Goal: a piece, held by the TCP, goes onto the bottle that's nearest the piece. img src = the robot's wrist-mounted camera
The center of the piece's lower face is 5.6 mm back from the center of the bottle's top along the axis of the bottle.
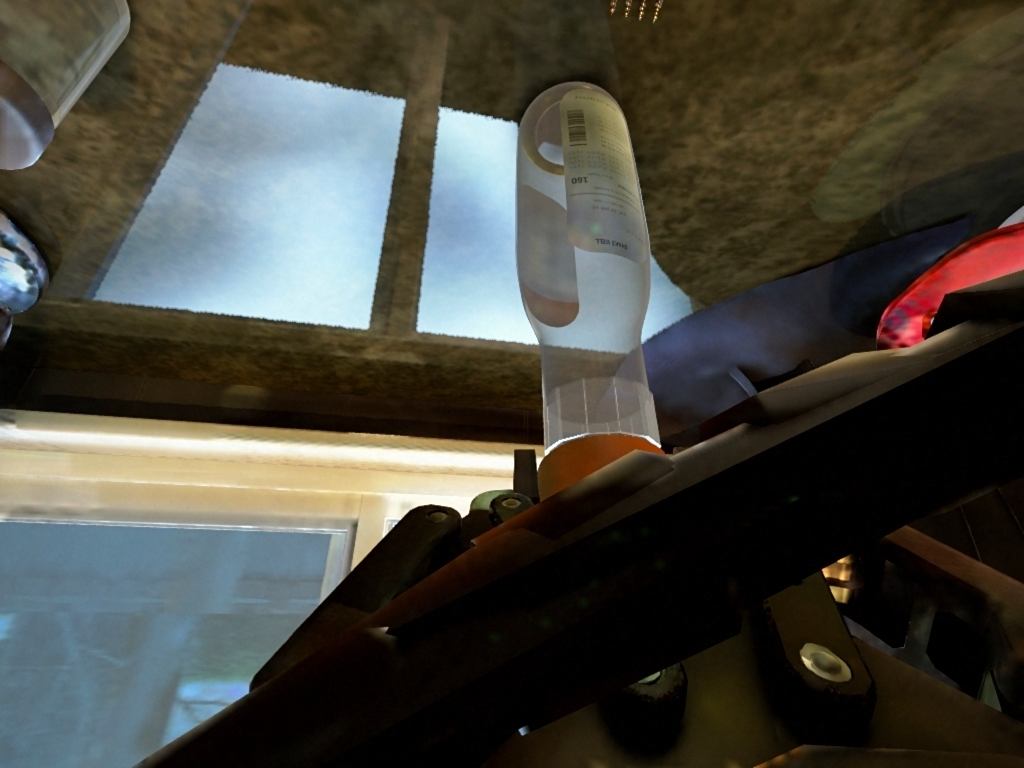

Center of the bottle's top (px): [601, 453]
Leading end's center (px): [601, 469]
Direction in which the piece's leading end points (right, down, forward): [0.00, -0.78, 0.63]
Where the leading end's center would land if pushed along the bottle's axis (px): [600, 454]
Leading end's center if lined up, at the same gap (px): [602, 468]
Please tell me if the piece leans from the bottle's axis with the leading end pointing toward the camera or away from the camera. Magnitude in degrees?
10° away
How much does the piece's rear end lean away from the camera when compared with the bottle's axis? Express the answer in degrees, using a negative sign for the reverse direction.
-10
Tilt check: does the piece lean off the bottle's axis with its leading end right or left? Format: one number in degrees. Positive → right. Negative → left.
-2
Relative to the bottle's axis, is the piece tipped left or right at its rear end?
Right
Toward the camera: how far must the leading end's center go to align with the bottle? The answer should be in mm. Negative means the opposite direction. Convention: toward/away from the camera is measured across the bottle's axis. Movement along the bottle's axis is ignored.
0.0
